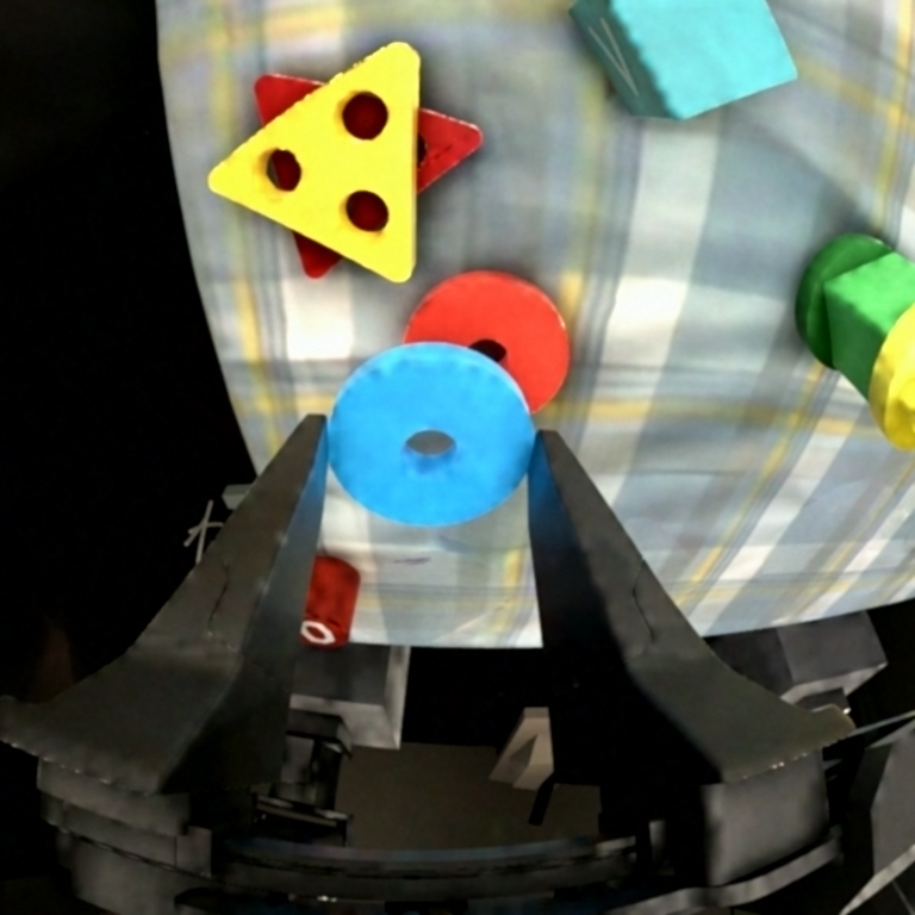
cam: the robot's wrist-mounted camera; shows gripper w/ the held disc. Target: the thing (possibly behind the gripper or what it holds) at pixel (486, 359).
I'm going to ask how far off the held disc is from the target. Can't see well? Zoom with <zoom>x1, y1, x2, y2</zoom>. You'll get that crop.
<zoom>220, 220, 680, 680</zoom>
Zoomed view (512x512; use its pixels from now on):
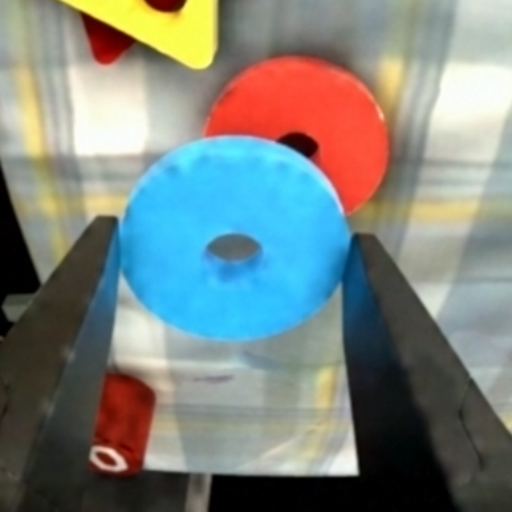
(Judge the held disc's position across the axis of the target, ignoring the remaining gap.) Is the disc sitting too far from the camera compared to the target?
Yes
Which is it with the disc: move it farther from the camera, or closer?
Move it closer to the camera, 5 mm.
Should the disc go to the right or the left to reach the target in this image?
The right
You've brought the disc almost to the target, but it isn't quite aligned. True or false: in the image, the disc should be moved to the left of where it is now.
False
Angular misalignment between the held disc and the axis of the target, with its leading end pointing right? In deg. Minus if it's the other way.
-5.4
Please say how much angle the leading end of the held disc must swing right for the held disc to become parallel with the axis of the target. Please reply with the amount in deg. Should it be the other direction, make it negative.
5.4
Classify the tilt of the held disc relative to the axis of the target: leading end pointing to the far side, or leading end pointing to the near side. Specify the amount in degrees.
Far side, 3.4°
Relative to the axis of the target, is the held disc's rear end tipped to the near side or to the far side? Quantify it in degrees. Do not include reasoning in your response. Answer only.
Near side, 3.4°
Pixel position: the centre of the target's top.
[295, 154]
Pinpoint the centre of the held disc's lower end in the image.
[233, 236]
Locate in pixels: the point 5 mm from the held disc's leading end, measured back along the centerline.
[233, 251]
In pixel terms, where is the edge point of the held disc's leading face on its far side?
[231, 317]
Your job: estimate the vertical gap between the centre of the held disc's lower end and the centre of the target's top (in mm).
27 mm
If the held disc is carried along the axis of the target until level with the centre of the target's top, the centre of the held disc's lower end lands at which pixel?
[243, 167]
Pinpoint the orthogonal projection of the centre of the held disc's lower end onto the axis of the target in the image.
[296, 222]
